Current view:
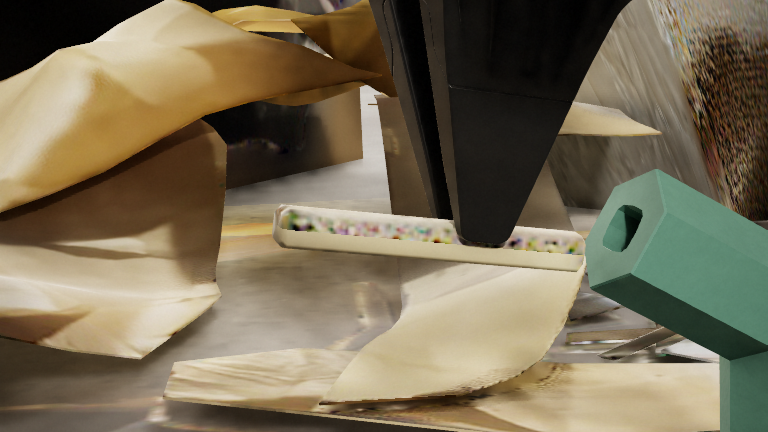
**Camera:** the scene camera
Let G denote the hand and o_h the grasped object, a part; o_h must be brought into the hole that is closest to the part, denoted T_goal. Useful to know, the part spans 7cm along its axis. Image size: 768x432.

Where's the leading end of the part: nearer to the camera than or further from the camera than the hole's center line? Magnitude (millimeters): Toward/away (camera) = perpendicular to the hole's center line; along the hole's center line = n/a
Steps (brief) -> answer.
Leading end at [577, 251], hole at [622, 228]
Gap along the axis ≈ 5.8 mm
Pushed straight in, it lands at [597, 262]
Its miss has a component of 5.5 px further from the camera
Scale that way ≈ 2.07 px/mm
Offset = 5.5 / 2.07 = 2.7 mm
Answer: further, 2.7 mm

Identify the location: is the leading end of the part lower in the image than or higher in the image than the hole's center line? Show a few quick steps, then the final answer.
Leading end at [577, 251], hole at [622, 228]
Gap along the axis ≈ 5.8 mm
Pushed straight in, it lands at [597, 262]
Its miss has a component of 41.8 px toward the bottom of the picture
Scale that way ≈ 4.41 px/mm
Offset = 41.8 / 4.41 = 9.5 mm
Answer: lower

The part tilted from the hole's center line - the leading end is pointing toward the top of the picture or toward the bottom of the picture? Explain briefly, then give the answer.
Leading end at [577, 251]
50 mm back along its center line: [368, 233]
If it were straight, that would be at [392, 155]
The difference has a component of 80.3 px toward the bottom of the picture
At about 4.63 px/mm, that's 80.3 / 4.63 = 17.3 mm
Its back end leans asin(17.3 / 50) = 20° that way, so its leading end points toward the top of the picture
Answer: up
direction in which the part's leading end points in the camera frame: [0.94, 0.09, 0.32]
